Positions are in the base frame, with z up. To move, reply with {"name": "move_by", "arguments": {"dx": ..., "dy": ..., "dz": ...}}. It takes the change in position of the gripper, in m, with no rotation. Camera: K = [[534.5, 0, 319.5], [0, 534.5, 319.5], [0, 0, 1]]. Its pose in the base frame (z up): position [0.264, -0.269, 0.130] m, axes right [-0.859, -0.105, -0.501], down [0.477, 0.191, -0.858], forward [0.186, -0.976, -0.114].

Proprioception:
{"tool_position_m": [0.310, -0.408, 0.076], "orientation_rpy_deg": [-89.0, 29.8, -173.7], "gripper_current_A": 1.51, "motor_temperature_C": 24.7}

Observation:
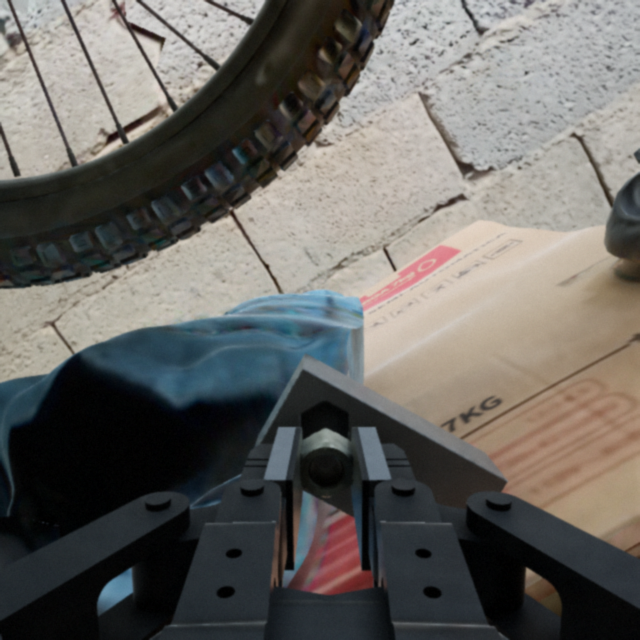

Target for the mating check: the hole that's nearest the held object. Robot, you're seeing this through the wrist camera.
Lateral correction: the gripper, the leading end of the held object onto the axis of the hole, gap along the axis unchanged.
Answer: {"name": "move_by", "arguments": {"dx": 0.001, "dy": 0.000, "dz": -0.002}}
